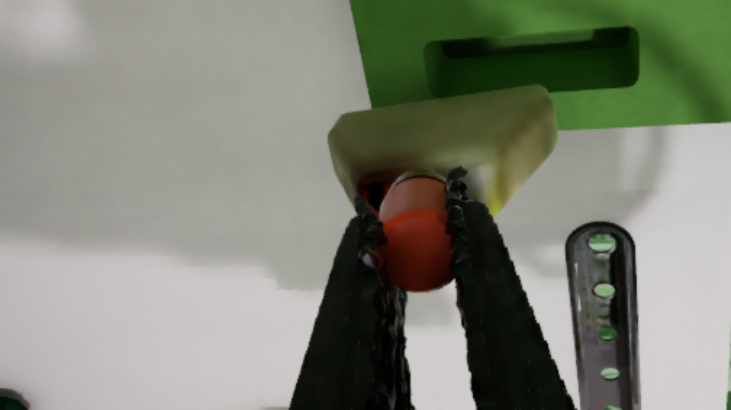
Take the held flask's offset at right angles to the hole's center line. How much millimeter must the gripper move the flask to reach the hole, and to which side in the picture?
16 mm to the right

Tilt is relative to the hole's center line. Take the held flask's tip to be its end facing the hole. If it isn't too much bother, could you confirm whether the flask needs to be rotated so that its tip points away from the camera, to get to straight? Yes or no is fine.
No

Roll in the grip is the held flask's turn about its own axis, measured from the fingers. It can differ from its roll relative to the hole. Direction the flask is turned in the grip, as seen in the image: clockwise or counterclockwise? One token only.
counterclockwise

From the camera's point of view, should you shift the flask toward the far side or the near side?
The near side

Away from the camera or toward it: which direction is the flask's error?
Away from the camera.

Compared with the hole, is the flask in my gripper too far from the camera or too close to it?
It's too far from the camera.

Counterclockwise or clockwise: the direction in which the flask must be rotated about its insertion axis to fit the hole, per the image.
clockwise

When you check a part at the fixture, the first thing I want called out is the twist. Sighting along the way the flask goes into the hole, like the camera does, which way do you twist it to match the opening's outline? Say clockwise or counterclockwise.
clockwise

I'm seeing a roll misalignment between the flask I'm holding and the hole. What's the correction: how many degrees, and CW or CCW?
4° CW
